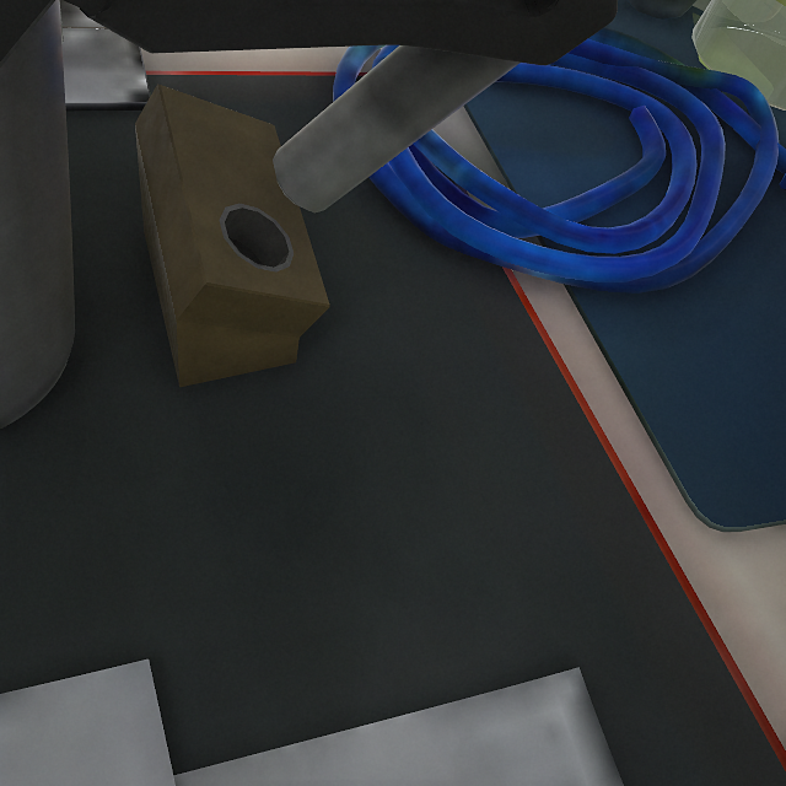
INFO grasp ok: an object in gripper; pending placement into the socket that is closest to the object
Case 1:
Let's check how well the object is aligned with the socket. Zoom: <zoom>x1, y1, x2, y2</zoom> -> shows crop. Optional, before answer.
<zoom>180, 0, 580, 400</zoom>
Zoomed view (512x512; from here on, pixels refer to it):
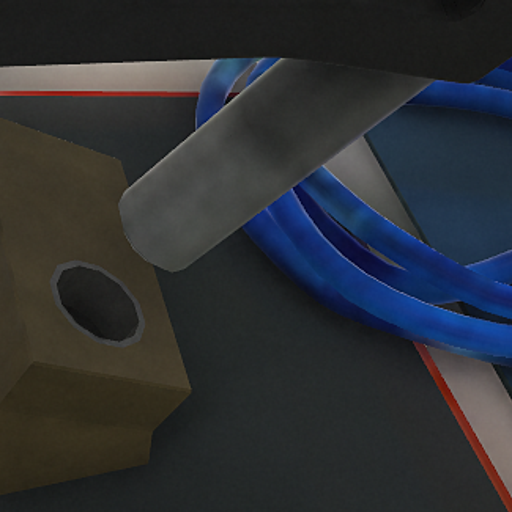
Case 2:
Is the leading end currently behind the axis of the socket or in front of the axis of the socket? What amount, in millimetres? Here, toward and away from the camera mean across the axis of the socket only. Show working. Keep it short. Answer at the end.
Leading end at [146, 237], socket at [98, 303]
Gap along the axis ≈ 15.3 mm
Pushed straight in, it lands at [100, 294]
Its miss has a component of 7.9 px away from the viewer
Scale that way ≈ 3.44 px/mm
Offset = 7.9 / 3.44 = 2.3 mm
Final answer: 2.3 mm behind
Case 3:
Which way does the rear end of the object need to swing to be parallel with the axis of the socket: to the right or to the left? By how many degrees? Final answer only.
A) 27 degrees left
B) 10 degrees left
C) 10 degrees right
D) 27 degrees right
B
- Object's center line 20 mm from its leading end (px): [232, 169]
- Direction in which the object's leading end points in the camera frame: [-0.74, 0.39, 0.55]
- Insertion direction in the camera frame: [-0.61, 0.49, 0.62]
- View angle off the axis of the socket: 52 degrees
